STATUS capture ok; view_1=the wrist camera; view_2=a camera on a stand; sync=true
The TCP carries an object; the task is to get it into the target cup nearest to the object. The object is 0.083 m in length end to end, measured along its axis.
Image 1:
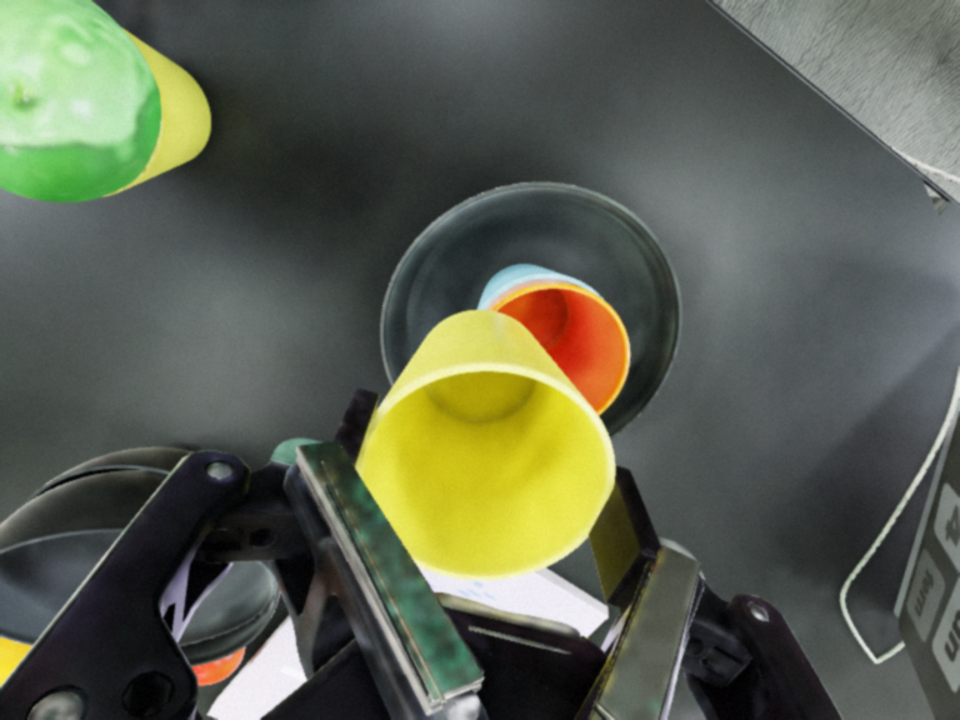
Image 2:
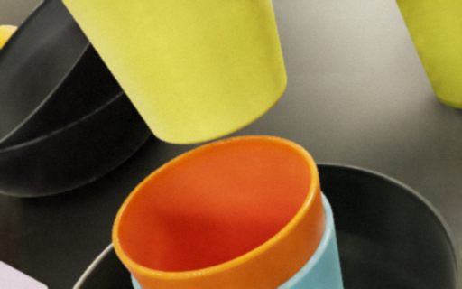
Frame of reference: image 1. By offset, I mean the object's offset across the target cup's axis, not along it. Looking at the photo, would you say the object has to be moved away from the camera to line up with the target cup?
Yes
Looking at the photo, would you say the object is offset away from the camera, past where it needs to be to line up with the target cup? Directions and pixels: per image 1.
No
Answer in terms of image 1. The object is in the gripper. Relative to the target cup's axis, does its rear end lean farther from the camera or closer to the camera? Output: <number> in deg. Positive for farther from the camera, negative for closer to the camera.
1
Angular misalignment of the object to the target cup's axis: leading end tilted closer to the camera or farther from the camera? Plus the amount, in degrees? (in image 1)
1° closer
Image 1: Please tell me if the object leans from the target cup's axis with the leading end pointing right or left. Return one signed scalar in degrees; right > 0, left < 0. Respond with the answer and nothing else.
2
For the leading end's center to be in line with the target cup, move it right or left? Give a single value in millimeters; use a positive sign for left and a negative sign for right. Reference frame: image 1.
-31.1
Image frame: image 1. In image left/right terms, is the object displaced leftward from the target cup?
Yes
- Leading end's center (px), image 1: (479, 368)
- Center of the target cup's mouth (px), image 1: (549, 363)
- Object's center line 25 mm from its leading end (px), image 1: (480, 394)
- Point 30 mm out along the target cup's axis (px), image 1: (561, 390)
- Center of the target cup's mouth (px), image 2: (212, 198)
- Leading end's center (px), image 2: (219, 104)
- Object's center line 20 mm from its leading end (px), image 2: (200, 59)
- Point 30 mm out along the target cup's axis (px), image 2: (183, 131)
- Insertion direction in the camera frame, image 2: [0.32, 0.80, 0.51]
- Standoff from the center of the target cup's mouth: 17.9 mm
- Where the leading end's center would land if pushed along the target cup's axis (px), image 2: (234, 142)
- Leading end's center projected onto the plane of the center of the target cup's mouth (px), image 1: (477, 353)
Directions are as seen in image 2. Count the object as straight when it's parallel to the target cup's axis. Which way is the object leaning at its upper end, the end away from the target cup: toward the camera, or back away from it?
Back away from it
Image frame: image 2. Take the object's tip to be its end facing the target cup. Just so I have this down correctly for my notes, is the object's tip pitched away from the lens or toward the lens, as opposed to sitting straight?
Toward
